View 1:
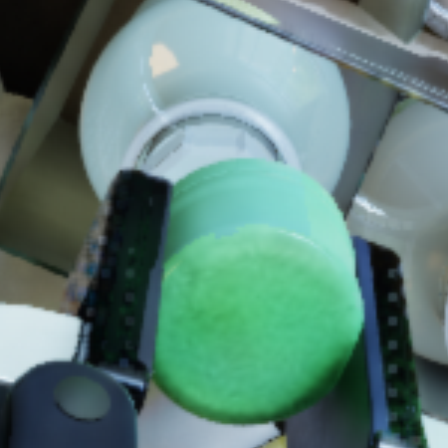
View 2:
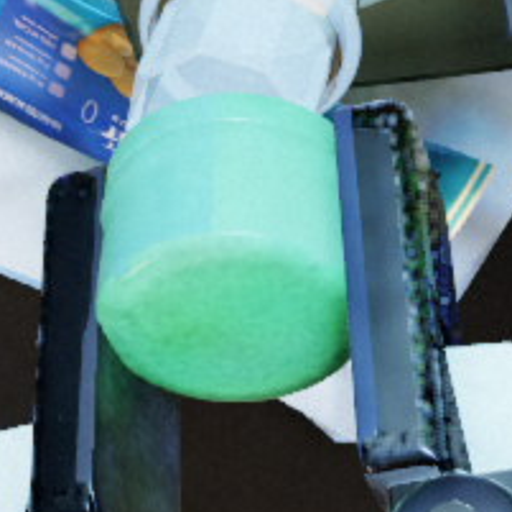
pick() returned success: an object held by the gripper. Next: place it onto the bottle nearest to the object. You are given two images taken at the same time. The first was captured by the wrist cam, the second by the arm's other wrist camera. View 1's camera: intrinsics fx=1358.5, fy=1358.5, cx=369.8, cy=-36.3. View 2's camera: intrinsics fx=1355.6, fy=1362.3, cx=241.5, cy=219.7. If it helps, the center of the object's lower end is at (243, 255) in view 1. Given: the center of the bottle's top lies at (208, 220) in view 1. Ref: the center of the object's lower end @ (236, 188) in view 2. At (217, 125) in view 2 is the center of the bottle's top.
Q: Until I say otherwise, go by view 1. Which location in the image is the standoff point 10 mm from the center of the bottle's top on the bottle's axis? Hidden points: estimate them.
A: (206, 240)

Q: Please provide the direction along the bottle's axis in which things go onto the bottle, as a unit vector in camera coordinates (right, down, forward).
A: [-0.10, -0.06, 0.99]

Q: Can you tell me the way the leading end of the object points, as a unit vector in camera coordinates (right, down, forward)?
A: [-0.14, -0.26, 0.95]

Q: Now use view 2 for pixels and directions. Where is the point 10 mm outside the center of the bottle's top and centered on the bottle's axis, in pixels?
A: (197, 183)

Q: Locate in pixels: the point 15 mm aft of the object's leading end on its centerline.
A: (232, 307)

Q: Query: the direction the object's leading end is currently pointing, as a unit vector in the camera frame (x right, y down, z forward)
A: [0.02, -0.74, 0.67]

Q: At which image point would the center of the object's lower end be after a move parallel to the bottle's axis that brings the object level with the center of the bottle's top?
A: (258, 117)

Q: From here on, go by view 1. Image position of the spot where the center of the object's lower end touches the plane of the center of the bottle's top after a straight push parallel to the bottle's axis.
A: (243, 230)

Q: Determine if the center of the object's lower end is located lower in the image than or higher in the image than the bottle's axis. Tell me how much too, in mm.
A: lower, 1 mm

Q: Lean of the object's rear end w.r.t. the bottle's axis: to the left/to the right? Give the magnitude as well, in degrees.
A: right, 3°

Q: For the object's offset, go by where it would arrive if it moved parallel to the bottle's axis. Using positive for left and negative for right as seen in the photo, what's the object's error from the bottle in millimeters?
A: -5 mm

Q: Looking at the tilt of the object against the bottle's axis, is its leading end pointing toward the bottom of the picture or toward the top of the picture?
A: up

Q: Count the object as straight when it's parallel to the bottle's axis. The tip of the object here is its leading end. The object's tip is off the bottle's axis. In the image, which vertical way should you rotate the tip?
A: Down

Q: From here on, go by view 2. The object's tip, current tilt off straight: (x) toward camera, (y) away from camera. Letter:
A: x

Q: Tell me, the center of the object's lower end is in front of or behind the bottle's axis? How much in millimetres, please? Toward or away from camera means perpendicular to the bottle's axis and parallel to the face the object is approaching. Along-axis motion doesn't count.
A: in front, 3 mm

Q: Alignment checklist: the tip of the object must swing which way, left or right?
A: right

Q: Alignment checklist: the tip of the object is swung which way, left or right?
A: left
